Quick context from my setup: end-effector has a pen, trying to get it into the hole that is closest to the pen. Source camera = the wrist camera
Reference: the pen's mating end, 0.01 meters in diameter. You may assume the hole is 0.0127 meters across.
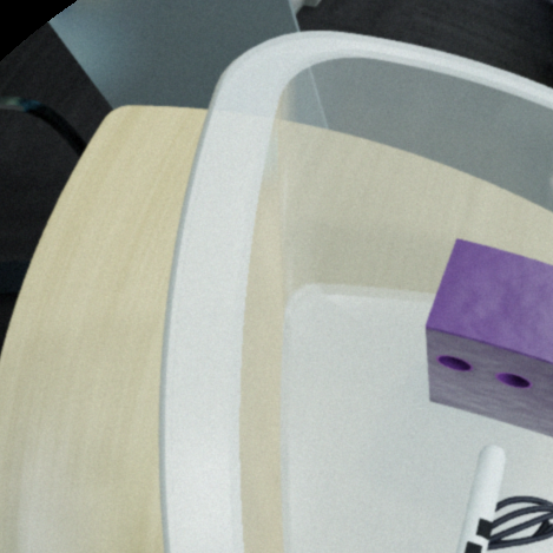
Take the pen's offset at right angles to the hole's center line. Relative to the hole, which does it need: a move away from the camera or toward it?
away
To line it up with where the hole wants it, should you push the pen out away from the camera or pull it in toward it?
Push out
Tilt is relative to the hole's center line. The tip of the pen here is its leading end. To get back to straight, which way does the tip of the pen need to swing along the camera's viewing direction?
Toward the camera
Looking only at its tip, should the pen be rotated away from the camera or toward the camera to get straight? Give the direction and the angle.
Toward the camera, 18°
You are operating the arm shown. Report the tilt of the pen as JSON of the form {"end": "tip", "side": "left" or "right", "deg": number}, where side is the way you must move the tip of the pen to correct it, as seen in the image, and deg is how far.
{"end": "tip", "side": "right", "deg": 3}
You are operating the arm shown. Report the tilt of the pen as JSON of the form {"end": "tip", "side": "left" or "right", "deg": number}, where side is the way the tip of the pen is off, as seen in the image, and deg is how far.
{"end": "tip", "side": "left", "deg": 3}
